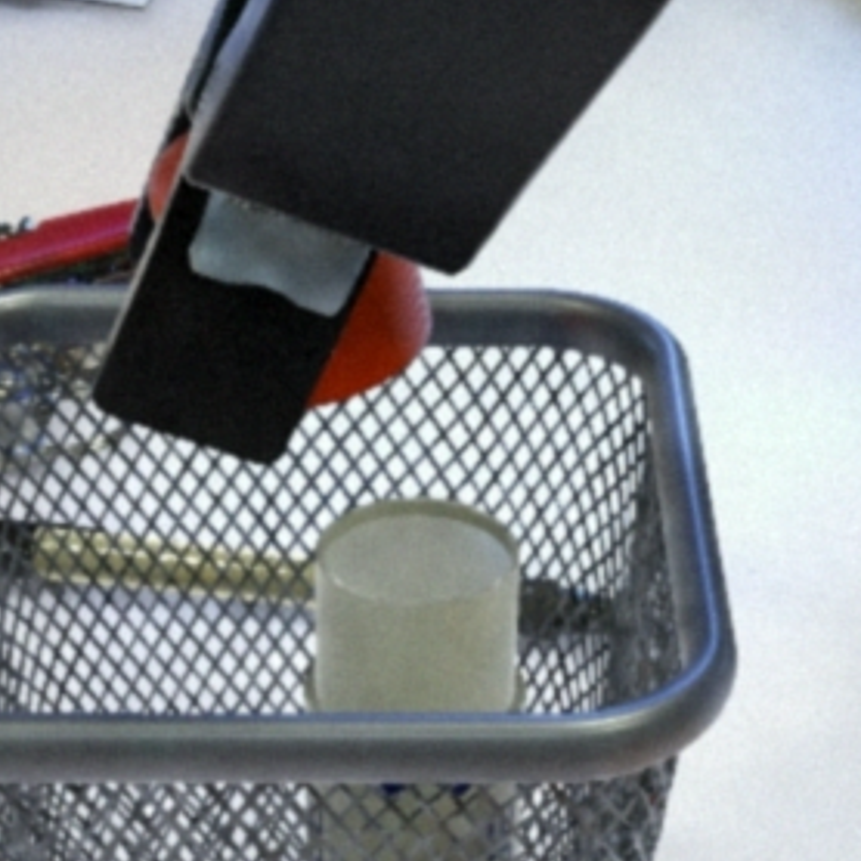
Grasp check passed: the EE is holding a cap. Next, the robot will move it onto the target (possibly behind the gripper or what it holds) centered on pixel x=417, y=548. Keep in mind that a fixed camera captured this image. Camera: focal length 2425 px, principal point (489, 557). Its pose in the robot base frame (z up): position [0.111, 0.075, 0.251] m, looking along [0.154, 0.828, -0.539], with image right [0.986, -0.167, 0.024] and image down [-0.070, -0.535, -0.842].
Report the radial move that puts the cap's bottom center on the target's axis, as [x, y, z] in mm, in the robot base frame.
[10.2, -12.2, 0.0]
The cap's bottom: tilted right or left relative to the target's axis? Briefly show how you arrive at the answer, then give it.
Bottom at (314, 342)
10 mm back along its center line: (295, 267)
If it were straight, that would be at (313, 262)
The difference has a component of 18.3 px left
At about 9.03 px/mm, that's 18.3 / 9.03 = 2.0 mm
Its rear end leans asin(2.0 / 10) = 12° that way, so its bottom points right
=> Right
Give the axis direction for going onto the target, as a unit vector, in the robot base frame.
[0.00, 0.00, -1.00]
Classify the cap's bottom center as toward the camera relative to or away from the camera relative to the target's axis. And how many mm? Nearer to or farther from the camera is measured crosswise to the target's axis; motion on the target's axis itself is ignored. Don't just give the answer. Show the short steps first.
Bottom at (314, 342), target at (417, 548)
Gap along the axis ≈ 20.9 mm
Pushed straight on, it lands at (317, 499)
Its miss has a component of 49.4 px away from the camera
Scale that way ≈ 4.54 px/mm
Offset = 49.4 / 4.54 = 10.9 mm
=> Away, 10.9 mm
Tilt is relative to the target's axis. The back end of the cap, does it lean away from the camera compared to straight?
No
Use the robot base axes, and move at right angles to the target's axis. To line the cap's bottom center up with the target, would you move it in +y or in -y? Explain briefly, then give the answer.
Move right ≈ 11.6 mm, along [0.99, -0.12, 0.00]
Move away from the camera ≈ -10.9 mm, along [0.12, 0.99, 0.00]
y: 11.6 × -0.12 + -10.9 × 0.99 = -12.2 mm
=> -y
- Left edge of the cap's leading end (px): (198, 362)
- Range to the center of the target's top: 27.8 cm
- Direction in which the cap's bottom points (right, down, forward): [0.17, 0.77, 0.61]
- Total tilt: 13°
